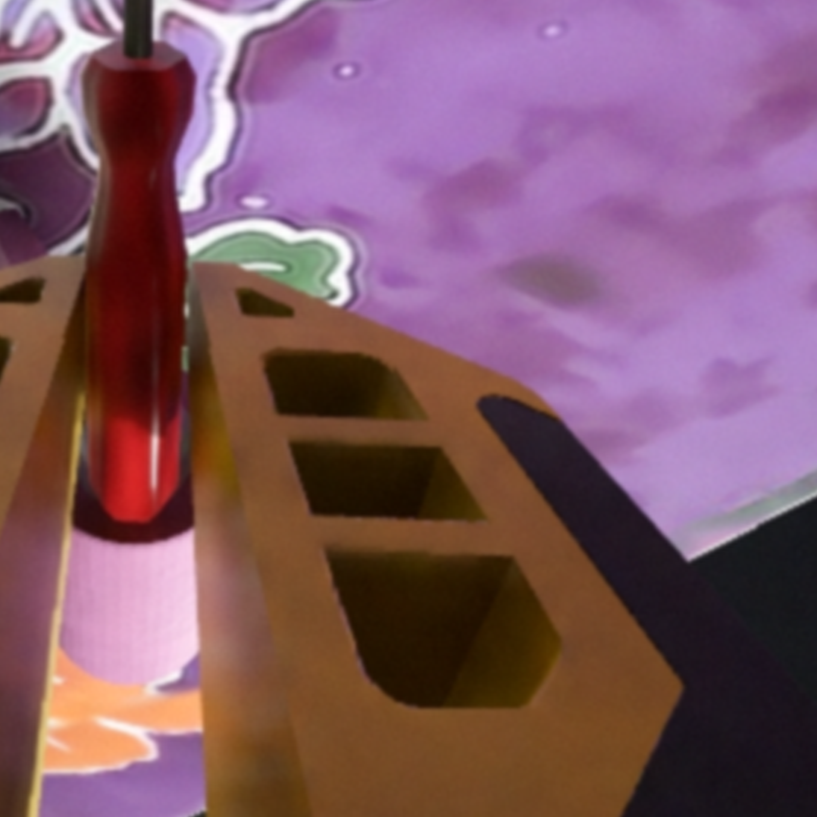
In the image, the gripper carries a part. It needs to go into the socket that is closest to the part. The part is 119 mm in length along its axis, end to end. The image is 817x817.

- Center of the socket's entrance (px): [133, 441]
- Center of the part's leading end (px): [132, 498]
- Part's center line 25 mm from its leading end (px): [134, 333]
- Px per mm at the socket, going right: 7.5
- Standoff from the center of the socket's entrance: 2.6 mm
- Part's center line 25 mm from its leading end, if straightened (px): [136, 369]
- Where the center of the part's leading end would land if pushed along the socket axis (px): [132, 510]
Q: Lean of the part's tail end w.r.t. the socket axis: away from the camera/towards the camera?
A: Away
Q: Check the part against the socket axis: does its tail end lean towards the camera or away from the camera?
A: Away
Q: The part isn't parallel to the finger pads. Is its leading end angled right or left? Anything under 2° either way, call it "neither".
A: neither
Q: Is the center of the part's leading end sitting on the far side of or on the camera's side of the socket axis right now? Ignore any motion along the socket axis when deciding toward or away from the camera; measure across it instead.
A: Camera's side
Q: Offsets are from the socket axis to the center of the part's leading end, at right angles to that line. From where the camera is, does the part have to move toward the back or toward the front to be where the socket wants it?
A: back
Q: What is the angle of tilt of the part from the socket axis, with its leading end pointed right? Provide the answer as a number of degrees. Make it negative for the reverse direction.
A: 0
